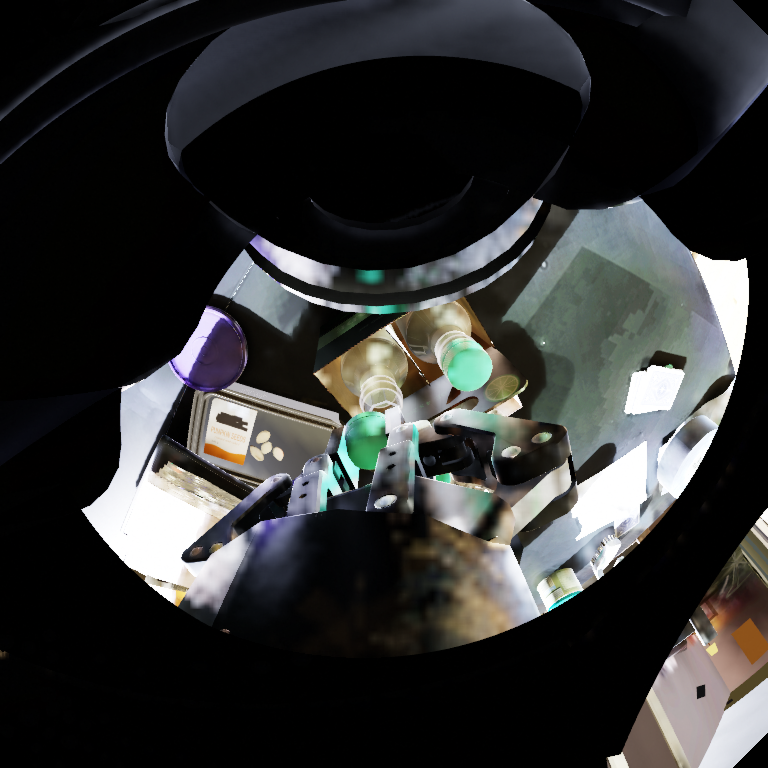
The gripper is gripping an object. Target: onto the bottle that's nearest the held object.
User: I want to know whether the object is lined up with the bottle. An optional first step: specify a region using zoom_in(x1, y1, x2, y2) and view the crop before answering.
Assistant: zoom_in(310, 380, 430, 500)
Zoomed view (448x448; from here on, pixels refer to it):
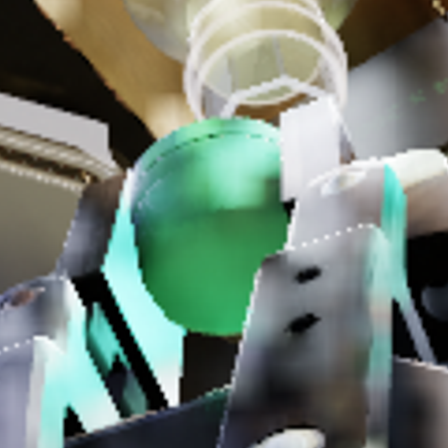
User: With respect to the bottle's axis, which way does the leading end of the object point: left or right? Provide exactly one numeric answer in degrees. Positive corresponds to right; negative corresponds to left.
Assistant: -2
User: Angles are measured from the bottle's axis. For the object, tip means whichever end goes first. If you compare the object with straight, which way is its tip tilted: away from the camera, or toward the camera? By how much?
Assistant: Toward the camera, 12 degrees
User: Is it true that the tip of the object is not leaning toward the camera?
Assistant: No
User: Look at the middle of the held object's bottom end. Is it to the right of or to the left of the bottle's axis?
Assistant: left
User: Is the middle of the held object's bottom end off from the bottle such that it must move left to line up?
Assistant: no
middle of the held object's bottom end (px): (218, 183)
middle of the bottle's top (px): (280, 139)
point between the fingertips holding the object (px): (233, 201)
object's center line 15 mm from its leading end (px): (234, 262)
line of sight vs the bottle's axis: 32°
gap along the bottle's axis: 9.6 mm
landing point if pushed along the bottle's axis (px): (213, 148)
